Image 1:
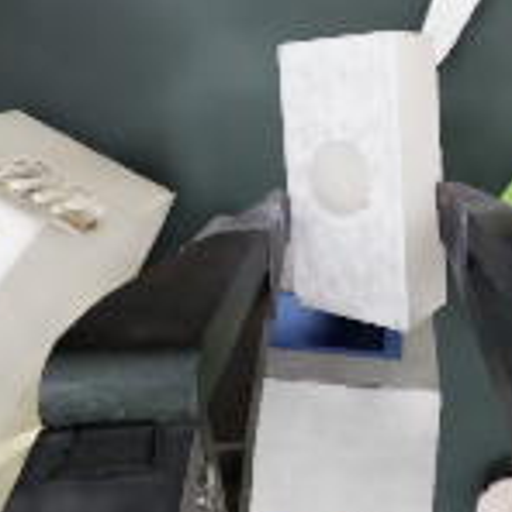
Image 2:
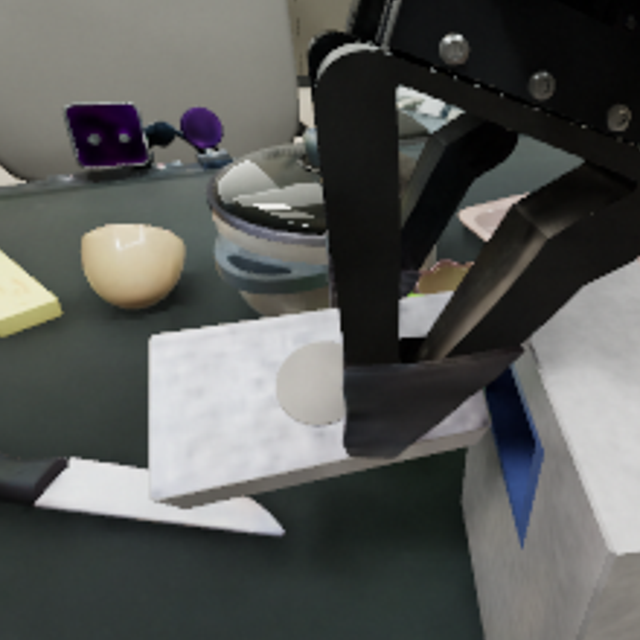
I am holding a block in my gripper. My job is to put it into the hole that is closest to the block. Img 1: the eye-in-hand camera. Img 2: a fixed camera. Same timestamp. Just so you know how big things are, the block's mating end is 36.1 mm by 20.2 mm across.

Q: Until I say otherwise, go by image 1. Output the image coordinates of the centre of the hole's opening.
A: [309, 318]
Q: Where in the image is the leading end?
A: [369, 304]
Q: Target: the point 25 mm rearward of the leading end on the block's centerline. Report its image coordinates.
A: [364, 213]
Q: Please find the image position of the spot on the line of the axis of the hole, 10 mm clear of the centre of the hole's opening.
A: [310, 285]
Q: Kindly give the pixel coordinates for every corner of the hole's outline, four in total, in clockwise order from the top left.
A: [247, 291], [386, 303], [383, 352], [219, 336]
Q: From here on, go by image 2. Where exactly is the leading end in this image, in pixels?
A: [469, 367]
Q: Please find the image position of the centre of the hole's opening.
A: [505, 413]
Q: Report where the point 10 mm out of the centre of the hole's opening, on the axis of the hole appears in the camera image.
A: [464, 416]
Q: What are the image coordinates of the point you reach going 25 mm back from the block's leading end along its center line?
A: [372, 385]
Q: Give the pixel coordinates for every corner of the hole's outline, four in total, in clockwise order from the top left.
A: [493, 317], [535, 443], [518, 524], [484, 391]
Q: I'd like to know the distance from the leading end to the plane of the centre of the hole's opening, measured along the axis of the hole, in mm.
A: 6.1
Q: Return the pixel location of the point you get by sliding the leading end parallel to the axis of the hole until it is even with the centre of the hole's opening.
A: [492, 366]
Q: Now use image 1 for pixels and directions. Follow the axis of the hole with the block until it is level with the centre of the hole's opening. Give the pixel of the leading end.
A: [368, 324]
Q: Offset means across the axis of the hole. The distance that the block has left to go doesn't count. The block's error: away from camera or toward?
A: Toward the camera.
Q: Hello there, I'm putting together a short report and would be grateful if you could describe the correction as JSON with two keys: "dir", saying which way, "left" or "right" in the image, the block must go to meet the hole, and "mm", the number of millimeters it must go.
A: {"dir": "left", "mm": 16.4}
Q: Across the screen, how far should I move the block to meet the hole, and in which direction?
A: 16.4 mm to the left
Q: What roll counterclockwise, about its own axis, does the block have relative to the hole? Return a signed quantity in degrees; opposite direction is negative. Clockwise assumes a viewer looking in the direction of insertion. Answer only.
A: -31
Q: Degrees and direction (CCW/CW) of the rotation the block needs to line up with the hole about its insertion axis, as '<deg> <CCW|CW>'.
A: 31 CCW
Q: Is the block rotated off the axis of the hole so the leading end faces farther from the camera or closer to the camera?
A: Closer
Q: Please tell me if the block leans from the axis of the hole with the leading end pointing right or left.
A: Right
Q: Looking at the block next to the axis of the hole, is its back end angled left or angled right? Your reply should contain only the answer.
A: Left
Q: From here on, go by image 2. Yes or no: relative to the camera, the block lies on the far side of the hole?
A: Yes
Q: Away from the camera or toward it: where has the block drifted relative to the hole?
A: Away from it
